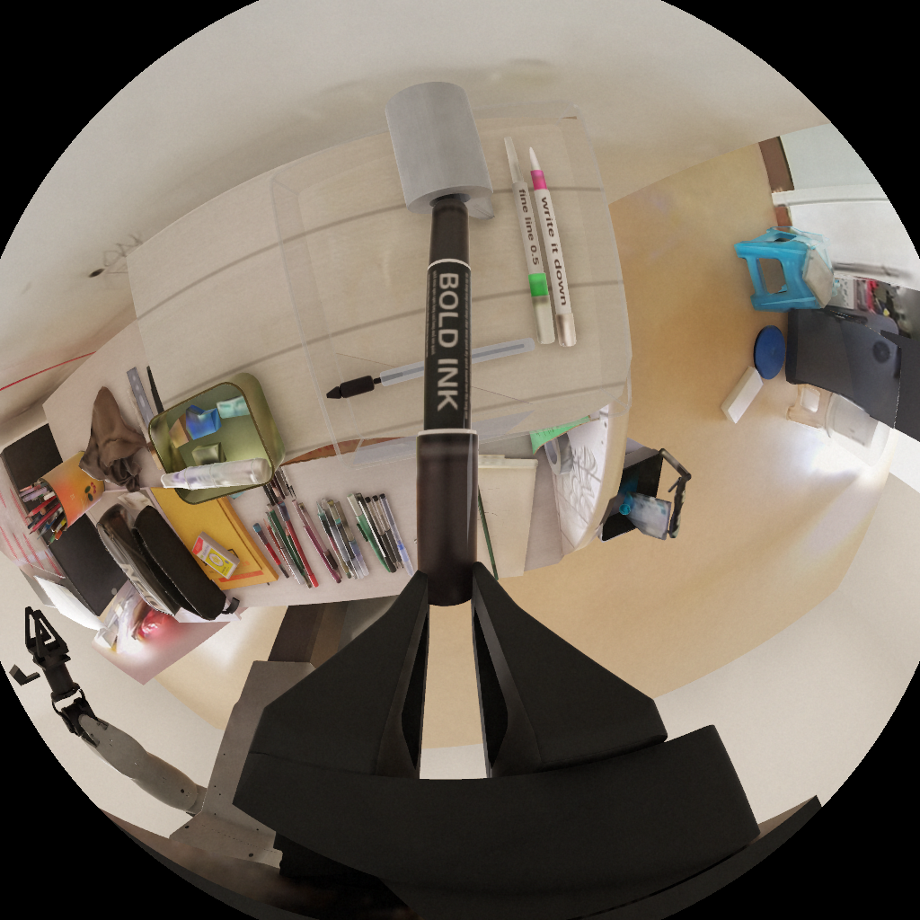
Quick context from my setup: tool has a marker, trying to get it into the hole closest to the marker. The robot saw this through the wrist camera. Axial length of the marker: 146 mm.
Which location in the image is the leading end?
[451, 206]

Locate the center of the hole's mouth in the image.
[450, 200]

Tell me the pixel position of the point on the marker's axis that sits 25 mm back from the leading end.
[450, 254]

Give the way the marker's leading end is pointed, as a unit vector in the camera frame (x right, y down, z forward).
[0.00, -1.00, 0.02]

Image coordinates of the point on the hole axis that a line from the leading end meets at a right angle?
[452, 210]

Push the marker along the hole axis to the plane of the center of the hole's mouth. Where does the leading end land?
[448, 197]

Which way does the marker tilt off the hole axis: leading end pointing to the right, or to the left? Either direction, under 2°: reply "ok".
Right

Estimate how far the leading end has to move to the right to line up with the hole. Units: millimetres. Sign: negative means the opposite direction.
0

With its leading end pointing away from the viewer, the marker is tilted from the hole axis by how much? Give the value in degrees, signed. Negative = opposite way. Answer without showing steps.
27

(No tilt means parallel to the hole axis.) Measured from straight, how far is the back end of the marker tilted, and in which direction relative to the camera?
27°, toward the camera

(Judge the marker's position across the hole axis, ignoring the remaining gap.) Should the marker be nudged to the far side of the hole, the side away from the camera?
Yes

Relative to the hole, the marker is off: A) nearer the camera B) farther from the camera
A
